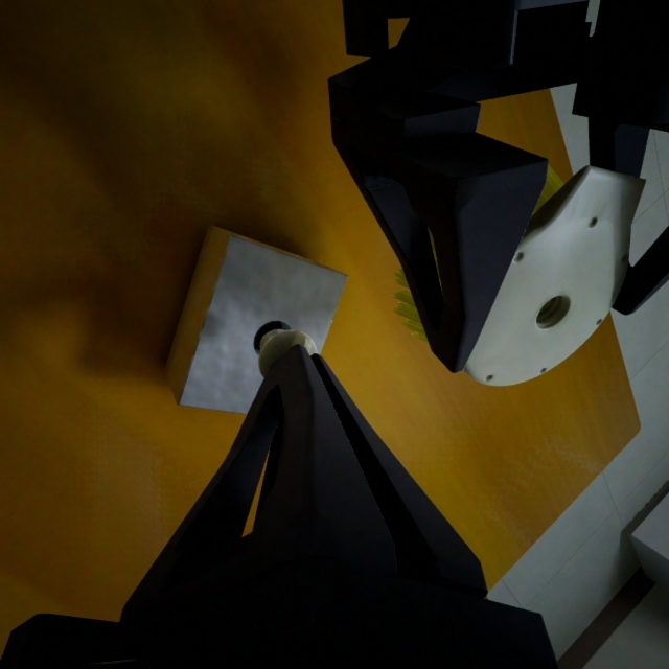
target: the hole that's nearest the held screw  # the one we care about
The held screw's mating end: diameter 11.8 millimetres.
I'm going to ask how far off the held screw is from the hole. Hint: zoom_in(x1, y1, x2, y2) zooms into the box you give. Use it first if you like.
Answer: zoom_in(210, 250, 340, 380)
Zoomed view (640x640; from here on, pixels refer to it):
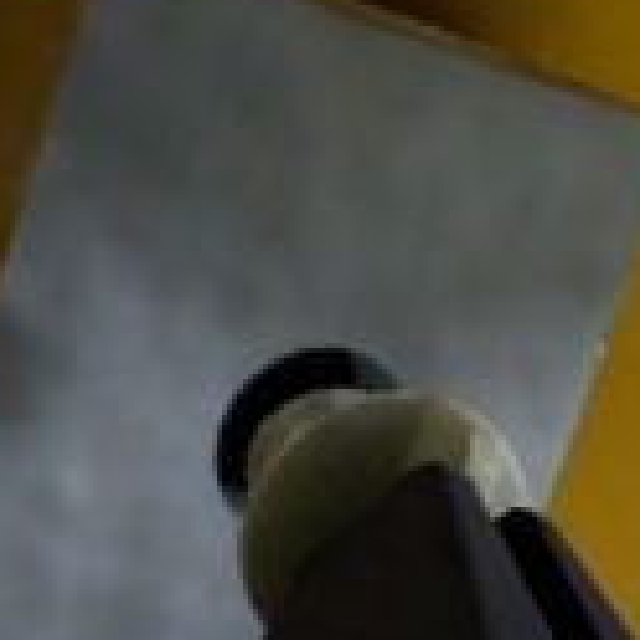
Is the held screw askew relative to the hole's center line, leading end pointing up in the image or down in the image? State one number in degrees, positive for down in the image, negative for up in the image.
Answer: -2.2
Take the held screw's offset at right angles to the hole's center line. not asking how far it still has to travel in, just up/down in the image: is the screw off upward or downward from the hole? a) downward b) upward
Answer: b
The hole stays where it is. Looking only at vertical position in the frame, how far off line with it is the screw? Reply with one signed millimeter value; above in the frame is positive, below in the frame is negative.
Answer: +6.4 mm
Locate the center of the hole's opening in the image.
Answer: [316, 447]
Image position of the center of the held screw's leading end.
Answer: [321, 457]
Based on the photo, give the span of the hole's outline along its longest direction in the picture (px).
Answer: 211
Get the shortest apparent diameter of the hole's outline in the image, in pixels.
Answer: 187
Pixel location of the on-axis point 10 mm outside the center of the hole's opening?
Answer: [358, 487]
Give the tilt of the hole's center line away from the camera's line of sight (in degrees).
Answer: 26.8
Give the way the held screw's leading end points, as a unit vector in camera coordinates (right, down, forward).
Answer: [-0.41, -0.34, 0.85]
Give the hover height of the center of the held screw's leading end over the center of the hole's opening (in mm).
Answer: 18.8
